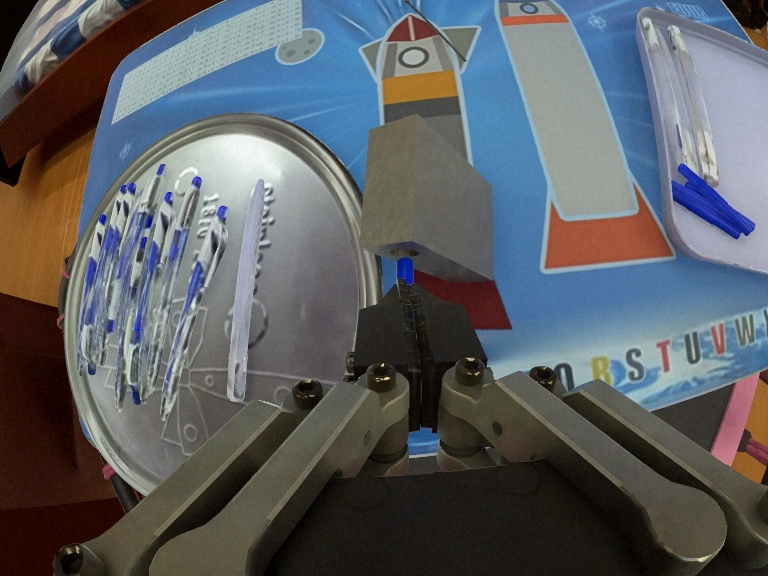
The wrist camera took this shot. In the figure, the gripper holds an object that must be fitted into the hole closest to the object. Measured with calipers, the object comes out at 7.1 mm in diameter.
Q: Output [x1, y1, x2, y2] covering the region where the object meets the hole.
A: [350, 200, 450, 300]
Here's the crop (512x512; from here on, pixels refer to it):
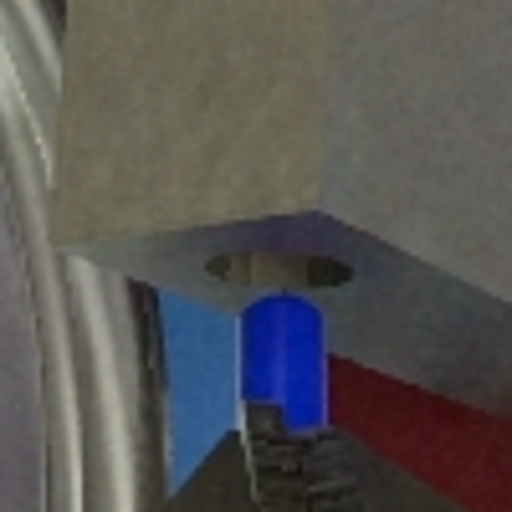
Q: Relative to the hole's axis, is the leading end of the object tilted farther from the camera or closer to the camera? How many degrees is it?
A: 10° farther
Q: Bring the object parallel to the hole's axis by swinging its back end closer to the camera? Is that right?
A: No
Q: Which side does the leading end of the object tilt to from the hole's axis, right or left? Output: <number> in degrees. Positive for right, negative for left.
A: -3
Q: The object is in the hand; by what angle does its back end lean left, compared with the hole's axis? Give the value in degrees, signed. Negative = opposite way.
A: -3
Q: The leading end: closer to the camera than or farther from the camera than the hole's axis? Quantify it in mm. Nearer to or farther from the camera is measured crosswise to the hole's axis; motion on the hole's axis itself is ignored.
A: 2 mm farther
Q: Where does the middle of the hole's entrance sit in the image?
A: [279, 270]
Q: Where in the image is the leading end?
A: [280, 303]
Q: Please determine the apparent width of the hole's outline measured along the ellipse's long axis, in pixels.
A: 150
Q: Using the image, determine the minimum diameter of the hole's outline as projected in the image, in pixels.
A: 38
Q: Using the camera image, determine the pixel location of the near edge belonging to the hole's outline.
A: [280, 250]
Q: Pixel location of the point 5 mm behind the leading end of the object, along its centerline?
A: [281, 369]
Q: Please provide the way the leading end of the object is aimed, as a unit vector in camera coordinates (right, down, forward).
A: [0.01, -0.94, 0.33]
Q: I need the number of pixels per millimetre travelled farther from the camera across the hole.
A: 3.6
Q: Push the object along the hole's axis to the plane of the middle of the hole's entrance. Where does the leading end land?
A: [281, 278]
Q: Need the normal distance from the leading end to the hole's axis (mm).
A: 2
